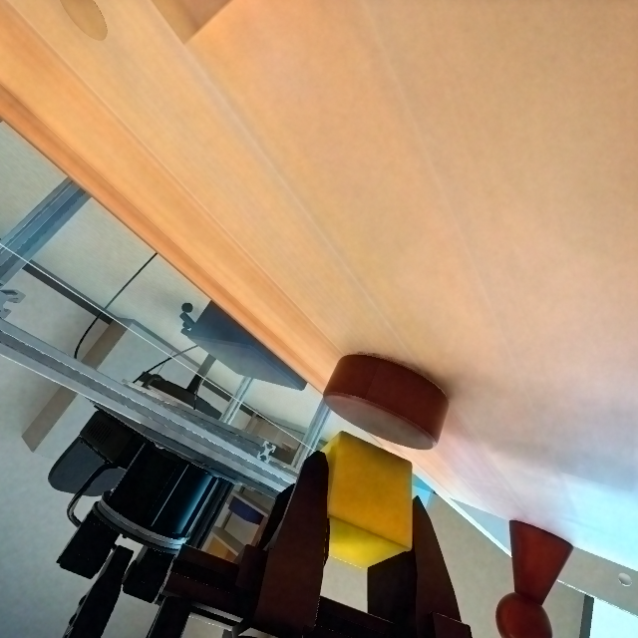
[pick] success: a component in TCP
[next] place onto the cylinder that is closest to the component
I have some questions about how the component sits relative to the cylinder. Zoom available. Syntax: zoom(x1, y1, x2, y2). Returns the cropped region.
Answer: zoom(260, 370, 480, 590)
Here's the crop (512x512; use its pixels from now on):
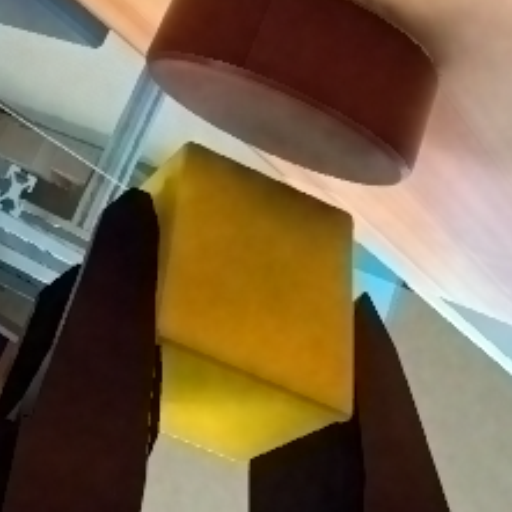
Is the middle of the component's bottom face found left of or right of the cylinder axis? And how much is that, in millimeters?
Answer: Left, 0.9 mm
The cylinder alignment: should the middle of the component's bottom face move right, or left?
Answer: Right
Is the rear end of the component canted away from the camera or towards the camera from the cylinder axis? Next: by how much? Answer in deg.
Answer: Towards, 23.9°
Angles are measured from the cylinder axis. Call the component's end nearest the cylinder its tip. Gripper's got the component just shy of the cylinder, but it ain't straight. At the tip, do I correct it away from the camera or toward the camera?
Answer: Toward
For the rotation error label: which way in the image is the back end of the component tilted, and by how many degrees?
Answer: Right, 13.2°
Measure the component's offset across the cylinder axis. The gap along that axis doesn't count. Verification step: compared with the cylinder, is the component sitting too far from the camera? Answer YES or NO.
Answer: YES
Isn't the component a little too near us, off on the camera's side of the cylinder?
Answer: No
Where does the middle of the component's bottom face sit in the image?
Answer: (227, 212)
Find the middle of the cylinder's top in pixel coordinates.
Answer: (267, 126)
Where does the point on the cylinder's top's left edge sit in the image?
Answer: (142, 69)
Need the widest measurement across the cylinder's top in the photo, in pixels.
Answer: 289 px
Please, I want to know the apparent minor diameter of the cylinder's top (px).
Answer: 63 px
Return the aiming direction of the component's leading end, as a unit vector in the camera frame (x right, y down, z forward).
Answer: [0.19, -0.63, 0.76]
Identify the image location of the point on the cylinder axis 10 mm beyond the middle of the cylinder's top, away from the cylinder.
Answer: (242, 189)
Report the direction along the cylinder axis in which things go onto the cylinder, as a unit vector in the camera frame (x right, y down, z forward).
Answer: [0.43, -0.81, 0.39]
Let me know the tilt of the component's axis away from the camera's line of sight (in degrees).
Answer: 60.2°
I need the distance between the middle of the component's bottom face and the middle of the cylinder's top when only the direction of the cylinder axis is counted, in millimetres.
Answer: 11.8 mm
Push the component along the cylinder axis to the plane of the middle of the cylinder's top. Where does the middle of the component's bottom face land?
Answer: (254, 144)
